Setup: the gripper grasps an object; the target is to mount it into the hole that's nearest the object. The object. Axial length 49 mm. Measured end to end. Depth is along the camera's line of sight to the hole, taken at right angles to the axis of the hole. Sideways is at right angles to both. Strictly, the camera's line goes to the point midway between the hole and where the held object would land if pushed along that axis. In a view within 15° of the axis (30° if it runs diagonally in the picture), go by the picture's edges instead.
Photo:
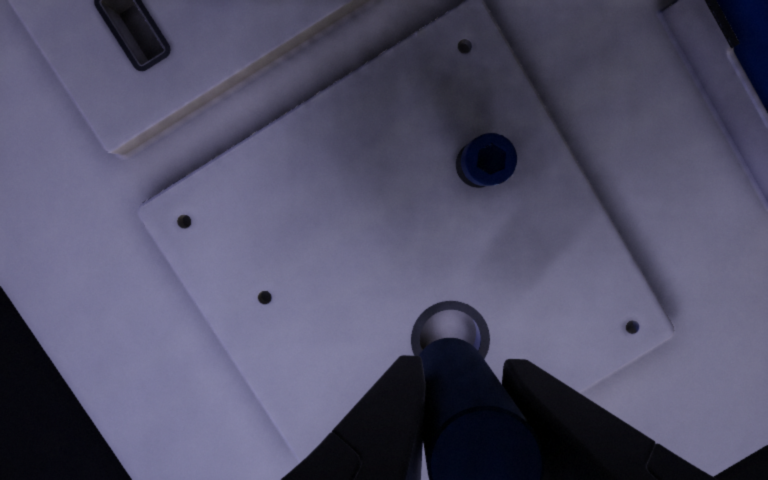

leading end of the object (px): (449, 373)
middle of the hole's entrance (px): (450, 339)
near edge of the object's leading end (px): (434, 340)
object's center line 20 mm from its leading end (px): (460, 400)
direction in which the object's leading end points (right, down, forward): [0.01, -0.02, 1.00]
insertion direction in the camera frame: [-0.01, -0.07, 1.00]
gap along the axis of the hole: 3.24 cm
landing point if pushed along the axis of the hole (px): (434, 337)
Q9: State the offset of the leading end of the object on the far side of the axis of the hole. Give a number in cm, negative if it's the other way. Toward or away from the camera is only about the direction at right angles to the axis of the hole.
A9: -0.25
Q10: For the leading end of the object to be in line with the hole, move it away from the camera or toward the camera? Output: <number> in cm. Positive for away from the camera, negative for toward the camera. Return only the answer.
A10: 0.25
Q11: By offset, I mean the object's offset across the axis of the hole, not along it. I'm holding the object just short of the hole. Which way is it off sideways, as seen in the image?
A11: Left.
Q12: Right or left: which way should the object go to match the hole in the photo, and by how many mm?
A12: Right, 3.7 mm
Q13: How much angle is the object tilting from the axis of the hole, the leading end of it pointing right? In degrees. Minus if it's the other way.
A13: 0
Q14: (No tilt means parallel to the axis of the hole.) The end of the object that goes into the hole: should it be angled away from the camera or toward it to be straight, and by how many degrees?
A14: Toward the camera, 3°
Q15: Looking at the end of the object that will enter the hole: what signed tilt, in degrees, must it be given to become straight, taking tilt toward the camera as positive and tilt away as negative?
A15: 3°
